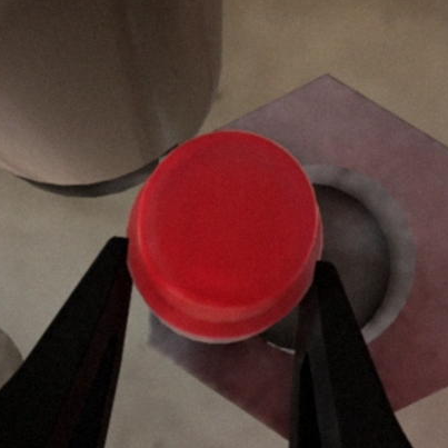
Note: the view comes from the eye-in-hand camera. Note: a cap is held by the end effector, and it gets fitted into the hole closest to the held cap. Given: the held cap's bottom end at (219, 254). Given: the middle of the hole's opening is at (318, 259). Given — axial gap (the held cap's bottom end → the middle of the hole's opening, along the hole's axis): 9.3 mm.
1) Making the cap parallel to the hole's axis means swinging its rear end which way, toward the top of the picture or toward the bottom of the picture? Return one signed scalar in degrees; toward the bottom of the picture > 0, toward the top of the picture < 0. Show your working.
Leading end at (219, 254)
30 mm back along its center line: (225, 215)
If it were straight, that would be at (219, 235)
The difference has a component of 20.4 px toward the top of the picture
At about 6.78 px/mm, that's 20.4 / 6.78 = 3.0 mm
Its rear end leans asin(3.0 / 30) = 6° that way, so its leading end points toward the bottom of the picture
Final answer: 6
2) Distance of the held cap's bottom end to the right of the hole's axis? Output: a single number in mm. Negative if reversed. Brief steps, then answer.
Leading end at (219, 254), hole at (318, 259)
Gap along the axis ≈ 9.3 mm
Pushed straight in, it lands at (219, 258)
Its miss has a component of 98.5 px to the left
Scale that way ≈ 4.78 px/mm
Offset = 98.5 / 4.78 = 20.6 mm
Final answer: -20.6
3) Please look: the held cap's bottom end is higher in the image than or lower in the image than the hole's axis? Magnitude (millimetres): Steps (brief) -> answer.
Leading end at (219, 254), hole at (318, 259)
Gap along the axis ≈ 9.3 mm
Pushed straight in, it lands at (219, 258)
Its miss has a component of 1.4 px toward the top of the picture
Scale that way ≈ 4.73 px/mm
Offset = 1.4 / 4.73 = 0.3 mm
Final answer: higher, 0.3 mm
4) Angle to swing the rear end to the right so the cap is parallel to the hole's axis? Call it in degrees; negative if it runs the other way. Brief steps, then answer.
Leading end at (219, 254)
30 mm back along its center line: (225, 215)
If it were straight, that would be at (219, 235)
The difference has a component of 7.0 px to the right
At about 6.85 px/mm, that's 7.0 / 6.85 = 1.0 mm
Its rear end leans asin(1.0 / 30) = 2° that way, so its leading end points to the left
Final answer: -2
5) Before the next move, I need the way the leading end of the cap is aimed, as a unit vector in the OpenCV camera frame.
[0.03, 0.17, 0.99]
